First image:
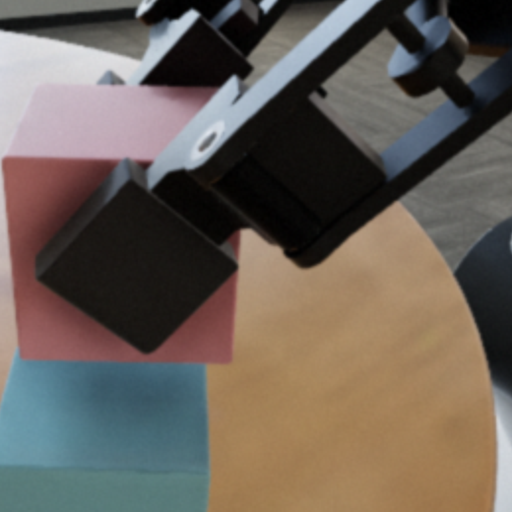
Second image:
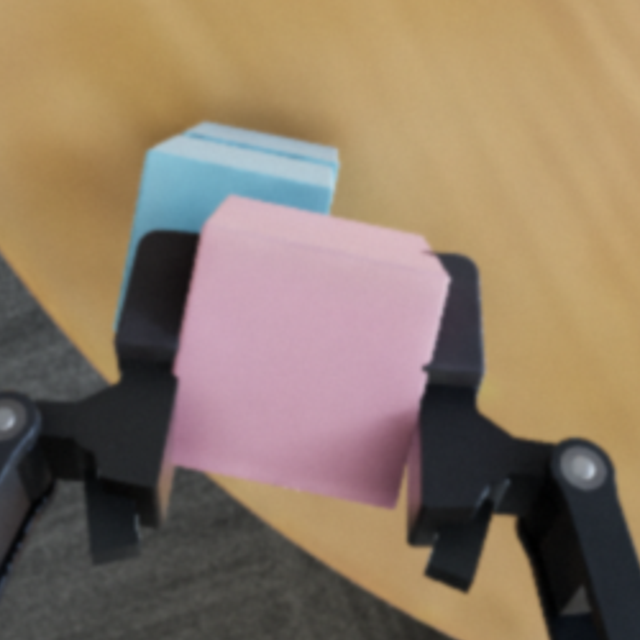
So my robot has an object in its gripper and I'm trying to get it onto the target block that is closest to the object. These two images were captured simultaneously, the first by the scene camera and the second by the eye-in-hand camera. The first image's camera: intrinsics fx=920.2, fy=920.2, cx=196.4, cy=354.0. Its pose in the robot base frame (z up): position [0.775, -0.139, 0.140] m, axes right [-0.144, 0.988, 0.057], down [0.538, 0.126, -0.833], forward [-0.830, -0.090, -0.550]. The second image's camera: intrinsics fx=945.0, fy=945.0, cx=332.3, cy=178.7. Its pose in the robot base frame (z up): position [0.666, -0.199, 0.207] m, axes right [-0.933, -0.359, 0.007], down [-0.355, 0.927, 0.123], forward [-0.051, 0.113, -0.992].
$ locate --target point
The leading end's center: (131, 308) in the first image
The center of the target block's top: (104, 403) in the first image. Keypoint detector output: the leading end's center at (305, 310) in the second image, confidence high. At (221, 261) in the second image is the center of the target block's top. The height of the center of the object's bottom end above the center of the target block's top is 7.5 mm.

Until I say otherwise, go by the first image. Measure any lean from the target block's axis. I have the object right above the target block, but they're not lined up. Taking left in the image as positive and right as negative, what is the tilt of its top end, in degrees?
2°
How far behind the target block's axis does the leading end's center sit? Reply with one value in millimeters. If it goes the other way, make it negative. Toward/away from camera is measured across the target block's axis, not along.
14.2
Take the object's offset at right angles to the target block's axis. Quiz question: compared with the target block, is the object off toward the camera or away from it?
Away from it
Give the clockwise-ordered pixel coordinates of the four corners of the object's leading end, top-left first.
(46, 260), (225, 265), (232, 366), (18, 361)
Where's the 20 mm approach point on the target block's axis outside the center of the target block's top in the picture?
(105, 282)
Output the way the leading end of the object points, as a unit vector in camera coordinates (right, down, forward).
[-0.03, 0.83, 0.55]
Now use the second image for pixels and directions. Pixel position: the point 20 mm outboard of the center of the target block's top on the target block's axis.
(205, 291)
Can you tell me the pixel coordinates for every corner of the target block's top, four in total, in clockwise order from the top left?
(145, 147), (335, 187), (296, 371), (110, 333)
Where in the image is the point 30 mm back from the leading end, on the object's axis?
(301, 369)
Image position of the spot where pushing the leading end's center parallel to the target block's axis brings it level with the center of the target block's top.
(306, 298)
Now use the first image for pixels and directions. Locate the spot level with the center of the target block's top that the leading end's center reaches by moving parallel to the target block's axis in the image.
(130, 349)
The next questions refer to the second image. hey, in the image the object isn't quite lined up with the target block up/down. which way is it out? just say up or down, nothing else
down
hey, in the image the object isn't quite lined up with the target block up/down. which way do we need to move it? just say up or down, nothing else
up
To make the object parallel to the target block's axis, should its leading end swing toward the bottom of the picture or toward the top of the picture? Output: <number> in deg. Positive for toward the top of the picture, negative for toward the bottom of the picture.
2
